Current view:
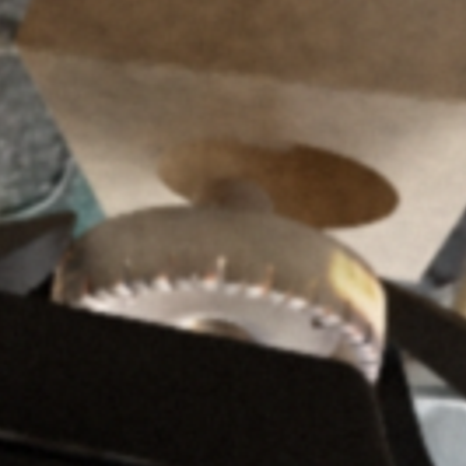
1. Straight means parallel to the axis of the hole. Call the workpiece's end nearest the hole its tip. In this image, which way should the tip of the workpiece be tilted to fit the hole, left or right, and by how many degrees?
Right, 2.6 degrees
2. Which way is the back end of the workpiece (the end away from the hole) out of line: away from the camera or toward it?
Toward it
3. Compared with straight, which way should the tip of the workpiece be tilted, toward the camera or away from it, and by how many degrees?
Toward the camera, 14.8°
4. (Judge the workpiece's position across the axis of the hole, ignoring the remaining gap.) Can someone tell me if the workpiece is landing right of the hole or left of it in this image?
It's landing left of it.
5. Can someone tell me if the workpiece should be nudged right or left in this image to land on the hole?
It should be nudged right.
